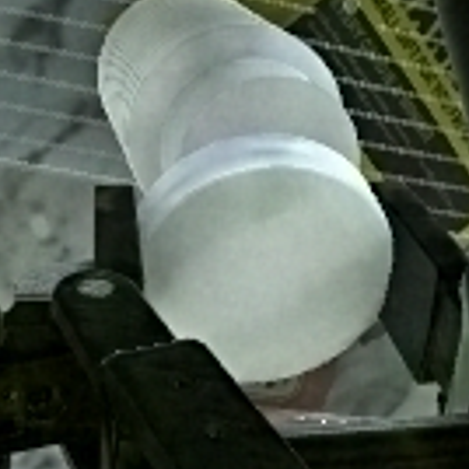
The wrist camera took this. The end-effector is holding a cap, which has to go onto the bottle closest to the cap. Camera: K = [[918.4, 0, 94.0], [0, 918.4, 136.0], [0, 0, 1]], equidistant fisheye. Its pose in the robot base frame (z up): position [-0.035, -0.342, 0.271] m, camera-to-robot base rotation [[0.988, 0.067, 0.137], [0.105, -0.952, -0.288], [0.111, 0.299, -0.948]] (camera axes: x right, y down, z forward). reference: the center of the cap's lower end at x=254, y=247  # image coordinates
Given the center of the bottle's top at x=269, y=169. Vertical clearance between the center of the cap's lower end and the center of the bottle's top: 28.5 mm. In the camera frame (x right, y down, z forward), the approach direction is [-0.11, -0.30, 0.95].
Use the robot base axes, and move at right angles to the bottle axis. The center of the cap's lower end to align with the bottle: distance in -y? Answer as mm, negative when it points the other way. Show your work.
Move right ≈ 11.1 mm, along [0.99, 0.11, 0.00]
Move down in the image ≈ -4.4 mm, along [0.11, -0.99, 0.00]
y: 11.1 × 0.11 + -4.4 × -0.99 = 5.6 mm
So: -5.6
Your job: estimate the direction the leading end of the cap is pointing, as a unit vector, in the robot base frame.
[0.08, 0.17, -0.98]
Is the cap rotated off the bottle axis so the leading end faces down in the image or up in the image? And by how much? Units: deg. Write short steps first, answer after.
Leading end at x=254, y=247
10 mm back along its center line: x=264, y=280
If it were straight, that would be at x=270, y=271
The difference has a component of 8.6 px down in the image
At about 5.25 px/mm, that's 8.6 / 5.25 = 1.6 mm
Its tail end leans asin(1.6 / 10) = 9° that way, so its leading end points up in the image
So: 9° up
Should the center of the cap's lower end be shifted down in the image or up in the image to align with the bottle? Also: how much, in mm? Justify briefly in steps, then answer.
Leading end at x=254, y=247, bottle at x=269, y=169
Gap along the axis ≈ 28.5 mm
Pushed straight on, it lands at x=218, y=191
Its miss has a component of 19.8 px down in the image
Scale that way ≈ 4.49 px/mm
Offset = 19.8 / 4.49 = 4.4 mm
So: 4.4 mm up
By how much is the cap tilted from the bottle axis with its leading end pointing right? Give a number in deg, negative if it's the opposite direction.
+5
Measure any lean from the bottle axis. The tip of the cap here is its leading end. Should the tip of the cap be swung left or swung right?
It should be swung left.
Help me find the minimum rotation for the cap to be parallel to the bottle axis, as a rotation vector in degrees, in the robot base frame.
[-10, 4, 0]
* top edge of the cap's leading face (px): x=266, y=131
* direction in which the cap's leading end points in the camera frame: [-0.01, -0.45, 0.89]
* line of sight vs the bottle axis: 26°
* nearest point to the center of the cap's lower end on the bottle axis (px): x=314, y=221
